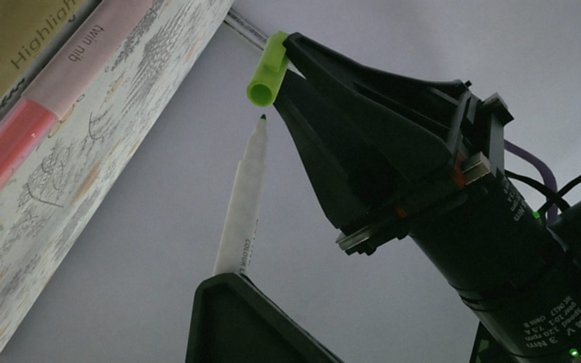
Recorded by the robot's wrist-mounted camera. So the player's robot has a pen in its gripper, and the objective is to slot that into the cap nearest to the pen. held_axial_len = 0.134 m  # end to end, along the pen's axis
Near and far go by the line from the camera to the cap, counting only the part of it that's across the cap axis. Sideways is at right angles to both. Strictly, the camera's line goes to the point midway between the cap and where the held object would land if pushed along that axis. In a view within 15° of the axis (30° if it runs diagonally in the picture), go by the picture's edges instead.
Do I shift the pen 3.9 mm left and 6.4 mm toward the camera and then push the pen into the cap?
No. Swing the pen's back end 8 degrees left and 16 degrees toward the camera, pivoting on its leading end. Then make that move, and guide it straight in.
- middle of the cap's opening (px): (261, 94)
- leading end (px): (264, 114)
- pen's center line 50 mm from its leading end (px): (238, 236)
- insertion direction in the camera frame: [0.16, -0.67, 0.72]
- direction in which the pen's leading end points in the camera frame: [0.13, -0.86, 0.49]
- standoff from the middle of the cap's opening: 1.9 mm
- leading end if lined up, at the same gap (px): (259, 96)
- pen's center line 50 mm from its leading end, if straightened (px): (227, 208)
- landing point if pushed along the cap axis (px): (265, 111)
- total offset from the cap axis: 7.5 mm
